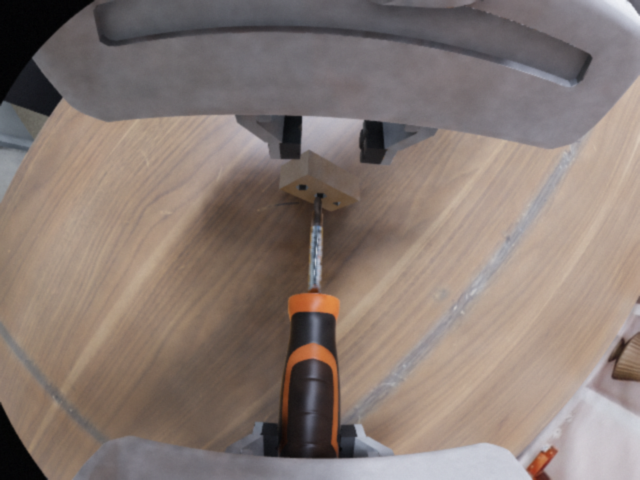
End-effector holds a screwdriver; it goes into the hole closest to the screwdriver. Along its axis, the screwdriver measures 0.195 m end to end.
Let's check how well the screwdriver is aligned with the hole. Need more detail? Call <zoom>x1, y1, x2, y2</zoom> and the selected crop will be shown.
<zoom>280, 150, 380, 250</zoom>
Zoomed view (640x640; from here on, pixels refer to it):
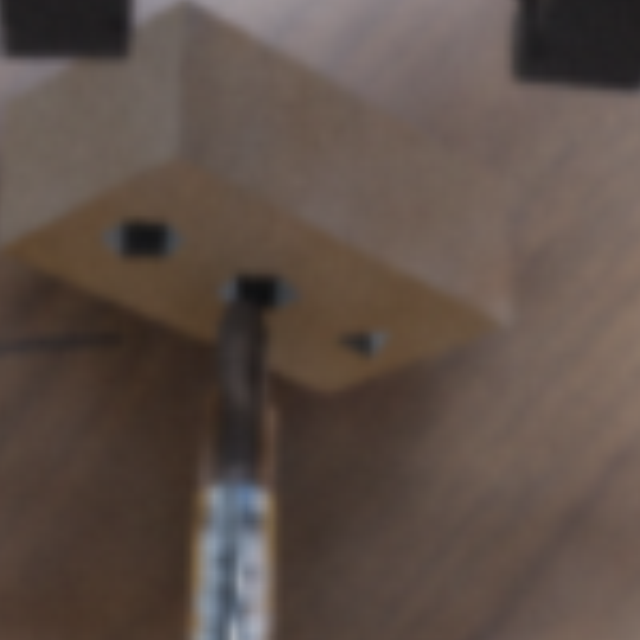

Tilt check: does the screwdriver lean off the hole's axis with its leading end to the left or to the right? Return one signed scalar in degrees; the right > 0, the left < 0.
0

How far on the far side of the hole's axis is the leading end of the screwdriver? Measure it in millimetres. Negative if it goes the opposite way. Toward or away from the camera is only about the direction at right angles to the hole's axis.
-2

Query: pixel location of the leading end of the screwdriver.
(244, 300)

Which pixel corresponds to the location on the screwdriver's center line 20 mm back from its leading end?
(238, 462)

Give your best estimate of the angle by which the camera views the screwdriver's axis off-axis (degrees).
59°

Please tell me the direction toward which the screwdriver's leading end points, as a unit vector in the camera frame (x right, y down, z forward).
[0.03, -0.92, 0.39]

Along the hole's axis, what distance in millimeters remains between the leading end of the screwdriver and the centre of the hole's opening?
2 mm

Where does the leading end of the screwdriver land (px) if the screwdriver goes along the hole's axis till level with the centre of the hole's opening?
(244, 286)

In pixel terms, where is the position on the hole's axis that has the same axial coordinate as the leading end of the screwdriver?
(258, 307)
